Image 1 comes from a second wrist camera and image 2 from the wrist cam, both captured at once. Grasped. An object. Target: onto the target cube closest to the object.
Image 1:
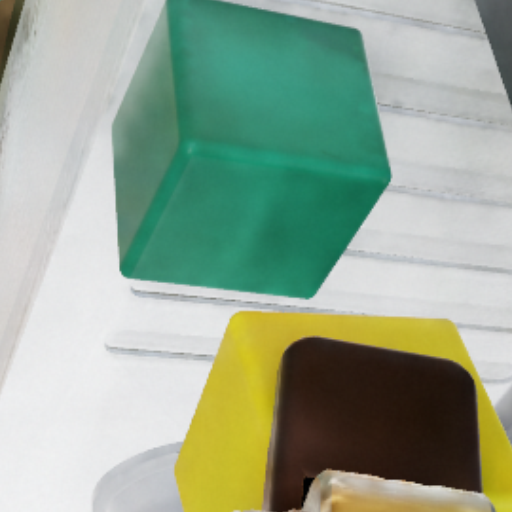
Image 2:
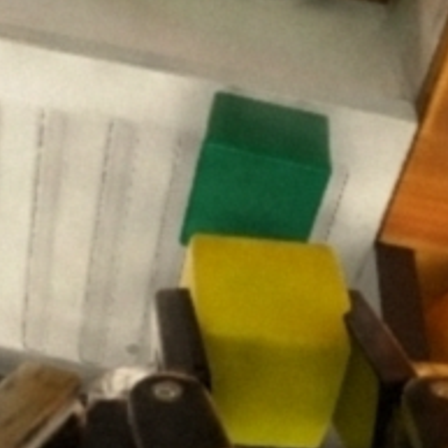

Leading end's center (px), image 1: (311, 391)
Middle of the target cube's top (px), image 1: (256, 233)
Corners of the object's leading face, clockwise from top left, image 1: (229, 304), (457, 312), (379, 465), (167, 468)
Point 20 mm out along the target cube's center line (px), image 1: (275, 357)
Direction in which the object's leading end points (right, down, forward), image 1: [-0.30, -0.67, 0.68]
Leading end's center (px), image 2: (247, 291)
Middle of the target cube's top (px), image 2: (252, 211)
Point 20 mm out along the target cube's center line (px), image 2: (246, 261)
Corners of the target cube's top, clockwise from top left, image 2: (203, 141), (334, 172), (296, 276), (176, 247)
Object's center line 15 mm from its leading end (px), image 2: (256, 342)
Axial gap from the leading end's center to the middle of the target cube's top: 25.5 mm
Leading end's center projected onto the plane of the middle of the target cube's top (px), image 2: (253, 225)
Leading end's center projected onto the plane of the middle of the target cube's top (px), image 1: (283, 230)
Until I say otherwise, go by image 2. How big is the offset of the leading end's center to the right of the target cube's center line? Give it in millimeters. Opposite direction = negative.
0.7
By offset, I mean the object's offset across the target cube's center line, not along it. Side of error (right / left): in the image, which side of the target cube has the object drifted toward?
Right
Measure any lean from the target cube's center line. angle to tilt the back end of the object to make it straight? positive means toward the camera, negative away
+5°
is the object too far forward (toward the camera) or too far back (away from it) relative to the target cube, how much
too far back, 3.7 mm
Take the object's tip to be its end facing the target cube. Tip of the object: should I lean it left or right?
Right.
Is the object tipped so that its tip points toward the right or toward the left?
Its tip points toward the left.
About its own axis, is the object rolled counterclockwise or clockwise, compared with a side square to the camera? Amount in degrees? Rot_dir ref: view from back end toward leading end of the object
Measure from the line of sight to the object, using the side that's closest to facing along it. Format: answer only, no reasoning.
20° clockwise
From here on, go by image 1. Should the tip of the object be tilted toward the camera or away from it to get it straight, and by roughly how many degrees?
Toward the camera, 9°
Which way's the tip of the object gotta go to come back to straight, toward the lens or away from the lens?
Toward
